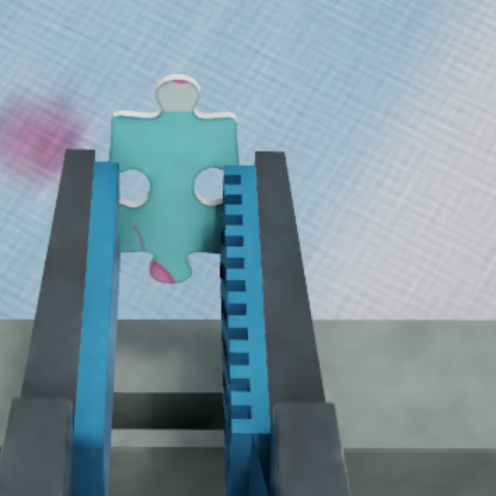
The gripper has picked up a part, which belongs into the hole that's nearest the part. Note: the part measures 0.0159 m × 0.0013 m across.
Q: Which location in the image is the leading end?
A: [170, 281]

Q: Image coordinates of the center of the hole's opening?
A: [165, 410]

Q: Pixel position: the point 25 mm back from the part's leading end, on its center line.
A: [174, 108]

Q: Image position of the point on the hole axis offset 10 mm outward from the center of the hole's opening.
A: [165, 354]

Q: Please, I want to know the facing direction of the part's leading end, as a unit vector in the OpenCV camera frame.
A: [0.00, 0.83, 0.56]

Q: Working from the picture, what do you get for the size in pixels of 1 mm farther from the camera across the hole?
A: 5.3

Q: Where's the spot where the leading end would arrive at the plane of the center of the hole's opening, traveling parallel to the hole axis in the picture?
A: [171, 385]

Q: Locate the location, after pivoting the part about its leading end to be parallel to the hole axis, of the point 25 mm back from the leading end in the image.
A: [169, 118]

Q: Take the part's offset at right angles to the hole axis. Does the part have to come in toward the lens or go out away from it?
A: in

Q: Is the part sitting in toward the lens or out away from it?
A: out

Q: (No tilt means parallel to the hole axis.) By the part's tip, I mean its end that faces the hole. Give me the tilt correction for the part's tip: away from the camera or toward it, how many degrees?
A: Away from the camera, 5°

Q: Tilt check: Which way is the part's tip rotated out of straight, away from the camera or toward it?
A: The tip is rotated 5° toward the camera.

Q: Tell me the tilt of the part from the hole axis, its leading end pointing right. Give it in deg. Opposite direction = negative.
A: -2

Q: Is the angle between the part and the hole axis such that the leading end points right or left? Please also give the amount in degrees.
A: Left, 2°

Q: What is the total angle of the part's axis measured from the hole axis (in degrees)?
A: 5°
